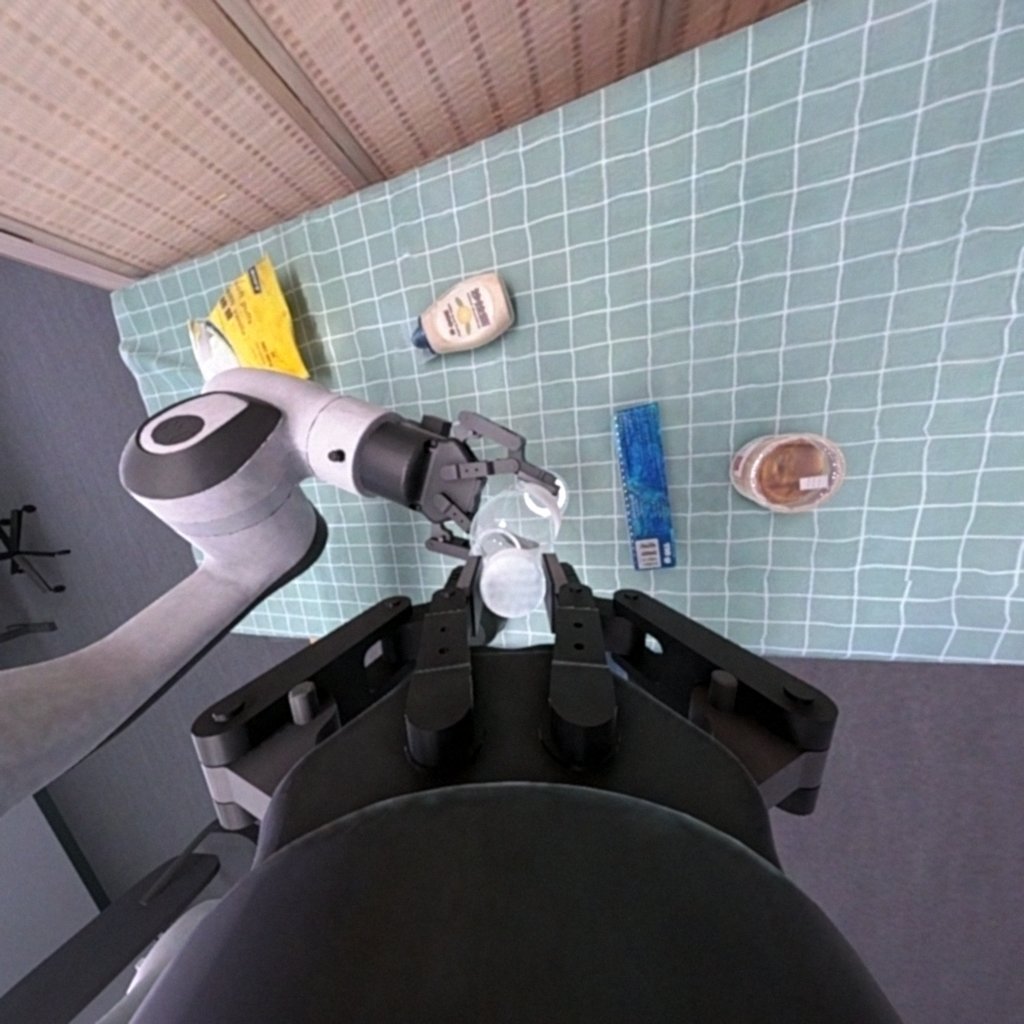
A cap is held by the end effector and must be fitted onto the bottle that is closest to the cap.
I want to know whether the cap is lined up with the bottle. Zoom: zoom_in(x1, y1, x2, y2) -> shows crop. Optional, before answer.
zoom_in(420, 510, 580, 670)
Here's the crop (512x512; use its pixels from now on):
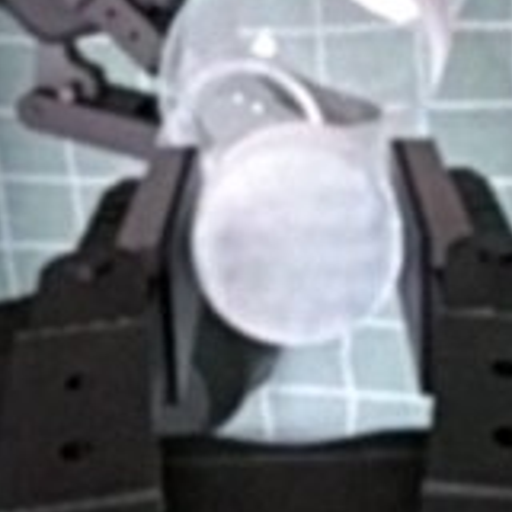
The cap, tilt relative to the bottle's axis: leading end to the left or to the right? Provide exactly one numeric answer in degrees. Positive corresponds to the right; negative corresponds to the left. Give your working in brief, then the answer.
Leading end at [296, 214]
10 mm back along its center line: [297, 239]
If it were straight, that would be at [279, 243]
The difference has a component of 17.2 px to the right
At about 6.69 px/mm, that's 17.2 / 6.69 = 2.6 mm
Its tail end leans asin(2.6 / 10) = 15° that way, so its leading end points to the left
Answer: -15
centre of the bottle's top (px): [224, 164]
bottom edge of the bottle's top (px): [225, 232]
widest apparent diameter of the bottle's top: 147 px
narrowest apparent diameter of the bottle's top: 129 px
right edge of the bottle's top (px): [295, 171]
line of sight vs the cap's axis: 20 degrees
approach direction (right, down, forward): [0.25, -0.23, 0.94]
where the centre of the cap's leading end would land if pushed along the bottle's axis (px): [324, 167]
